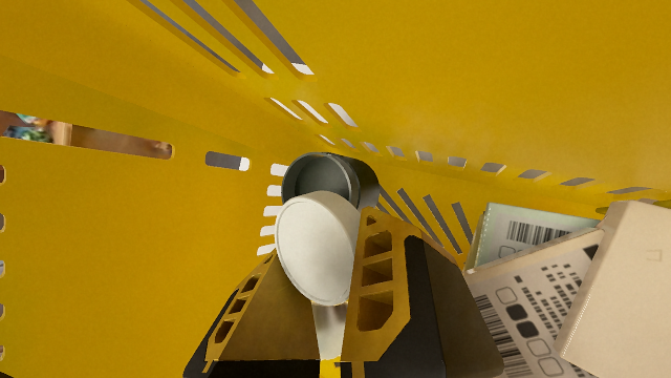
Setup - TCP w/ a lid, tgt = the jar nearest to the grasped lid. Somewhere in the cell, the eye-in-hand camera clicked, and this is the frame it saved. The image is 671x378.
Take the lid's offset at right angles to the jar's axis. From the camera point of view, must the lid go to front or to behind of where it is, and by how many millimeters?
To behind, 7.1 mm

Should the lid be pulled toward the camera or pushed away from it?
pushed

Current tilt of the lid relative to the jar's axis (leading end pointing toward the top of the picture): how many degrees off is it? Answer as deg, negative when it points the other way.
5

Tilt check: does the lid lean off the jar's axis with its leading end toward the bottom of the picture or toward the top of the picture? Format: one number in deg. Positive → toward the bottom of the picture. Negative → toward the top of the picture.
-5

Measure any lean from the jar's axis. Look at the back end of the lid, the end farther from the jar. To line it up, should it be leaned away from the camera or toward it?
Toward it

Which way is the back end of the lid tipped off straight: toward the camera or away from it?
The back end is tipped away from the camera.

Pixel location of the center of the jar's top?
[313, 193]

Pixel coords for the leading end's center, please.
[328, 240]

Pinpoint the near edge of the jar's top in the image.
[350, 180]

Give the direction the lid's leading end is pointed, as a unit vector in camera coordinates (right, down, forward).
[0.62, -0.18, 0.77]

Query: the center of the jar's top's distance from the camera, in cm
13.4 cm

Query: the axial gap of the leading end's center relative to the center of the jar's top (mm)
9.1 mm

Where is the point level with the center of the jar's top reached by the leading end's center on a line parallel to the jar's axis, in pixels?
[336, 237]

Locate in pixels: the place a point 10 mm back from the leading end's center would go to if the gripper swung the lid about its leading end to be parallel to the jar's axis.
[319, 245]
